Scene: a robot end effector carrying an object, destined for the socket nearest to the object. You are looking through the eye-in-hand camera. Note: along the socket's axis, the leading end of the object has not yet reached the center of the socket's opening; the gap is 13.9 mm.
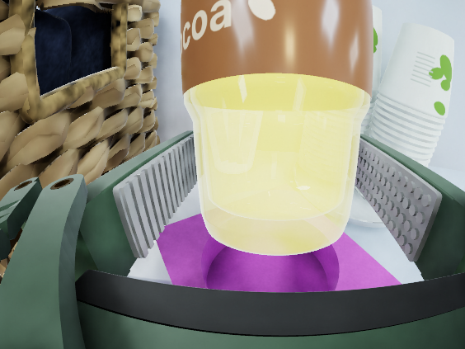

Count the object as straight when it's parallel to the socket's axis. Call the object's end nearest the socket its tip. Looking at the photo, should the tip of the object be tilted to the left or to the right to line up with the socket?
To the left.
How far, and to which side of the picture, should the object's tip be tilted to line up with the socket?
6° to the left
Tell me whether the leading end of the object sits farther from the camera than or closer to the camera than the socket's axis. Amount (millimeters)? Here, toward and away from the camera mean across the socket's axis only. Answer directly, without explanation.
7.8 mm farther
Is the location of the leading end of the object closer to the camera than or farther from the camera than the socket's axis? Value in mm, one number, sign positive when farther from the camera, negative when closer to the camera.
7.8
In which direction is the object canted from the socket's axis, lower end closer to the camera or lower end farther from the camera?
Closer
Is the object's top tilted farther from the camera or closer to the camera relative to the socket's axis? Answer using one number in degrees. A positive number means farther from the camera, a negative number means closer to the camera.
23
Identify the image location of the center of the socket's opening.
[271, 258]
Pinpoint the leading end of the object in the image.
[274, 227]
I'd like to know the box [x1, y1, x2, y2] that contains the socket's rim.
[201, 211, 339, 323]
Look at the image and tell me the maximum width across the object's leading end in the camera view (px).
129
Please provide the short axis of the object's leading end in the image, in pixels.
51
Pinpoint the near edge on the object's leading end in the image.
[265, 258]
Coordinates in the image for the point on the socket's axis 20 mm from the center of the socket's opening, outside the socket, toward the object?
[275, 230]
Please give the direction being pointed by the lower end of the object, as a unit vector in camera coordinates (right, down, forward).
[-0.01, 0.97, 0.25]
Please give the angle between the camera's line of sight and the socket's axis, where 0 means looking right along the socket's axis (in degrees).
37
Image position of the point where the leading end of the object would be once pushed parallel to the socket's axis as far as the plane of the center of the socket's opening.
[272, 246]
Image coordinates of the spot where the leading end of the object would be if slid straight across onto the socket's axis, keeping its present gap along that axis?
[274, 239]
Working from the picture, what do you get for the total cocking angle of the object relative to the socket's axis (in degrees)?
24
